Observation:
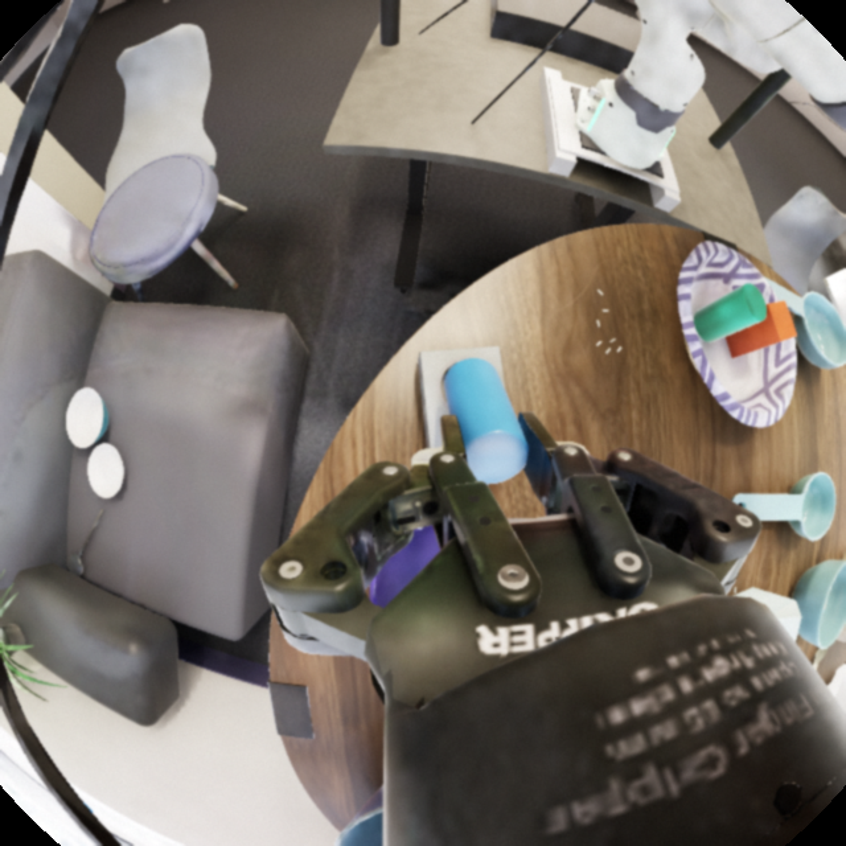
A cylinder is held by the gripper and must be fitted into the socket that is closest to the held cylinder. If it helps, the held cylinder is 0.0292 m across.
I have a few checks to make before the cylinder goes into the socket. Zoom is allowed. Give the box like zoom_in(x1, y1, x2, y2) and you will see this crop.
zoom_in(310, 150, 630, 470)
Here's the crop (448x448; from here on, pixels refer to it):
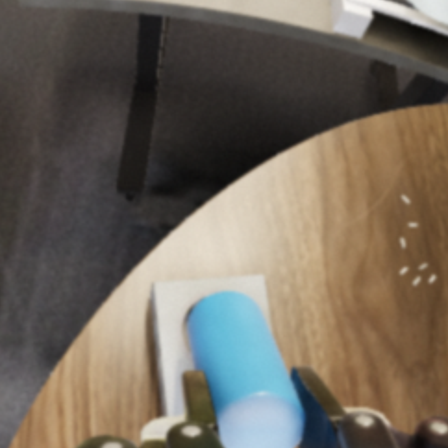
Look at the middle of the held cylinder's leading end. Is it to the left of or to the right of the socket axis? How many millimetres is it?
0 mm
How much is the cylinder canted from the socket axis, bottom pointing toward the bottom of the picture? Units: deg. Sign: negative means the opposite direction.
-43.2
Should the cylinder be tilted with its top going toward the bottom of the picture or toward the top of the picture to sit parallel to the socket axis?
up
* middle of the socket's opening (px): (218, 330)
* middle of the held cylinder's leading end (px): (225, 324)
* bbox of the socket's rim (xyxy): [181, 294, 255, 367]
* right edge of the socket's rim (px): (255, 331)
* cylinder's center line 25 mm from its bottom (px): (237, 362)
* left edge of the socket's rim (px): (181, 330)
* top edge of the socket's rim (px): (218, 294)
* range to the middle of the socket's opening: 21.6 cm
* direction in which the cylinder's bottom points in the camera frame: [-0.06, -0.61, 0.79]
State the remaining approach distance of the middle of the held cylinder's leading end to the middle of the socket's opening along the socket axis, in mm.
Unclear from this far: roughly 10 to 33 mm. A closer look would help.
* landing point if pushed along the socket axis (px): (218, 331)
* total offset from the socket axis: 0 mm
